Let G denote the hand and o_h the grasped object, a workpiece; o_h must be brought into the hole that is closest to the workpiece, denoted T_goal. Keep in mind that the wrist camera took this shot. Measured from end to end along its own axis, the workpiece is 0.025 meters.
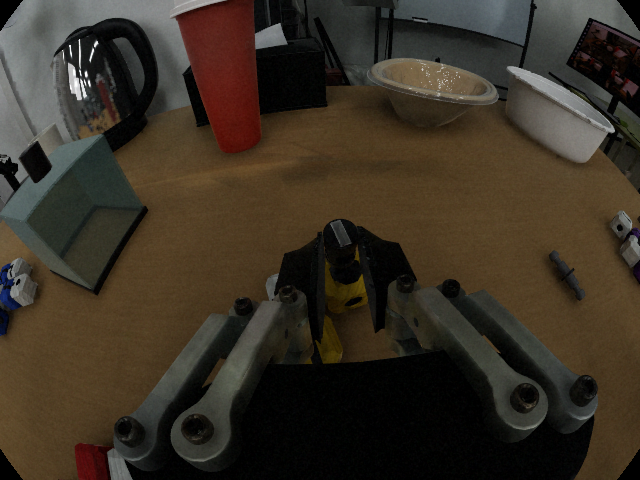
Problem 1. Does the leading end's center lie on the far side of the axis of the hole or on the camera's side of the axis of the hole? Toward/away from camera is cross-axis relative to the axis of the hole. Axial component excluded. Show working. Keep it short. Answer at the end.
Leading end at (340,256), hole at (346,270)
Gap along the axis ≈ 5.7 mm
Pushed straight in, it lands at (339,262)
Its miss has a component of 7.6 px away from the camera
Scale that way ≈ 1.46 px/mm
Offset = 7.6 / 1.46 = 5.2 mm
Final answer: far side
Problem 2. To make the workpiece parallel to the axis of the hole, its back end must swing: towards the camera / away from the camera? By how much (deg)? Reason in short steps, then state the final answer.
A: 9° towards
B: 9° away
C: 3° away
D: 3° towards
Leading end at (340,256)
20 mm back along its center line: (340,238)
If it were straight, that would be at (341,233)
The difference has a component of 4.7 px towards the camera
At about 1.54 px/mm, that's 4.7 / 1.54 = 3.1 mm
Its back end leans asin(3.1 / 20) = 9° that way, so its leading end points away from the camera
Final answer: B
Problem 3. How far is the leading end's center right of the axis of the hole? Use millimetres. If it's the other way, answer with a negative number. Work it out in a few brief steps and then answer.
Leading end at (340,256), hole at (346,270)
Gap along the axis ≈ 5.7 mm
Pushed straight in, it lands at (339,262)
Its miss has a component of 6.7 px left
Scale that way ≈ 1.74 px/mm
Offset = 6.7 / 1.74 = 3.9 mm
Final answer: -3.9
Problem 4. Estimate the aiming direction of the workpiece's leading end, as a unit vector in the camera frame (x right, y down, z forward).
[0.06, 0.50, 0.86]
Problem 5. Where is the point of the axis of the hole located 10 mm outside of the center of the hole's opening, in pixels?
(346,260)
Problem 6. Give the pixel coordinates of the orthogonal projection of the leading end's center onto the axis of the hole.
(346,264)
